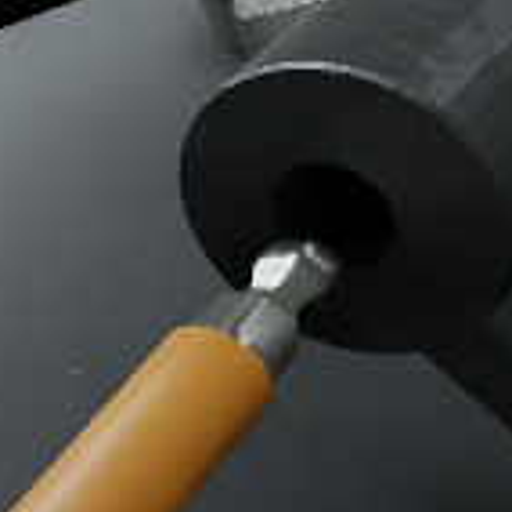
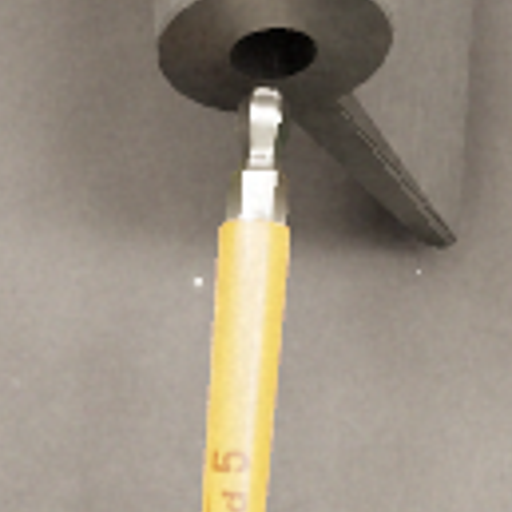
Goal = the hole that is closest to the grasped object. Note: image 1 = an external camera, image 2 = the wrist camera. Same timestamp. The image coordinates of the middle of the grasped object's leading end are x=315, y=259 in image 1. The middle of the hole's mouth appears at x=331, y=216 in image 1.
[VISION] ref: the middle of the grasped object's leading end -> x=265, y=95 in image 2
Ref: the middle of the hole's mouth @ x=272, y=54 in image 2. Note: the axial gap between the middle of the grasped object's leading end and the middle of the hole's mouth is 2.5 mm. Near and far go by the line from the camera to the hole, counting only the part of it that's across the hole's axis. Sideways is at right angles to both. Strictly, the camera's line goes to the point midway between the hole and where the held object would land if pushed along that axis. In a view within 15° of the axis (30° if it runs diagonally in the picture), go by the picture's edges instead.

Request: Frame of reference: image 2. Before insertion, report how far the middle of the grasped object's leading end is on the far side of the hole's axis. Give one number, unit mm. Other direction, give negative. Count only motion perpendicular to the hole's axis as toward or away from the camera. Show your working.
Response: Image 2: leading end at x=265, y=95, hole at x=272, y=54
Image 1: leading end at x=315, y=259, hole at x=331, y=216
Let g be the gap along the axis, d the offset away from image 2's camera, and s the offset to the right in image 2
s ≈ -0.7 mm
In image 2 it looks 3.1 mm out along the axis: 0.9 g + 0.44 d = 3.1
In image 1 it looks 1.4 mm across the axis (down is positive): 0.86 d + 0.5 s = 1.4
Solving: g = 2.4 mm, d = 2.0 mm
Final answer: 2.0
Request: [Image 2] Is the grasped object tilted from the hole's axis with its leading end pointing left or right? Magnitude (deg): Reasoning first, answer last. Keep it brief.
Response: Leading end at x=265, y=95
30 mm back along its center line: x=241, y=409
If it were straight, that would be at x=262, y=406
The difference has a component of 21.8 px left
At about 8.73 px/mm, that's 21.8 / 8.73 = 2.5 mm
Its back end leans asin(2.5 / 30) = 5° that way, so its leading end points right
Final answer: Right, 5°
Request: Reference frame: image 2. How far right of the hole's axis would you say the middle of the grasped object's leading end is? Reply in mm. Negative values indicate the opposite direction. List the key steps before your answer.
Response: Leading end at x=265, y=95, hole at x=272, y=54
Gap along the axis ≈ 2.5 mm
Pushed straight in, it lands at x=265, y=66
Its miss has a component of 6.9 px left
Scale that way ≈ 9.95 px/mm
Offset = 6.9 / 9.95 = 0.7 mm
Final answer: -0.7
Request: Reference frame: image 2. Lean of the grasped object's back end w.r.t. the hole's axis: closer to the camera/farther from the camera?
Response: Farther
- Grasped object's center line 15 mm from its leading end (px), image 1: x=195, y=398
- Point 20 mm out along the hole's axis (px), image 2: x=270, y=277
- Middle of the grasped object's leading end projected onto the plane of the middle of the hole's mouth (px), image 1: x=333, y=241
